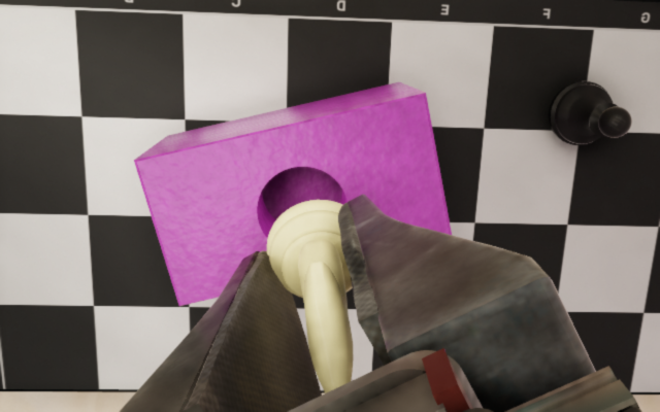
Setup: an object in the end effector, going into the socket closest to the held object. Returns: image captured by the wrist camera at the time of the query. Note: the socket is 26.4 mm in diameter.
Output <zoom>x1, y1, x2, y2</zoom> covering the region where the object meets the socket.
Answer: <zoom>200, 122, 490, 412</zoom>
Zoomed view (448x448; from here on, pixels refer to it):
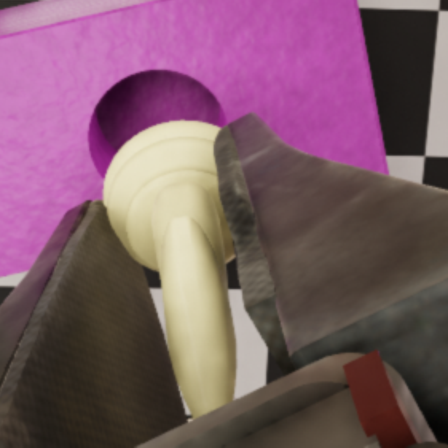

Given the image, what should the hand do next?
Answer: Swing the object's back end 10° towards the camera, pivoting on its leading end. Shift the object 3.6 mm left and 0.8 mm towards the camera. Then slide it straight in.
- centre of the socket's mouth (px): x=158, y=138
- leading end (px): x=183, y=190
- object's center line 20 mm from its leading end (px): x=190, y=258
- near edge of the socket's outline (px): x=154, y=69
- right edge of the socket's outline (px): x=228, y=133
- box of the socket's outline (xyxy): [88, 69, 228, 204]
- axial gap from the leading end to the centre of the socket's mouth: 29.9 mm
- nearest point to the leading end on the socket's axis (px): x=160, y=187
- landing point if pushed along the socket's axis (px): x=178, y=141
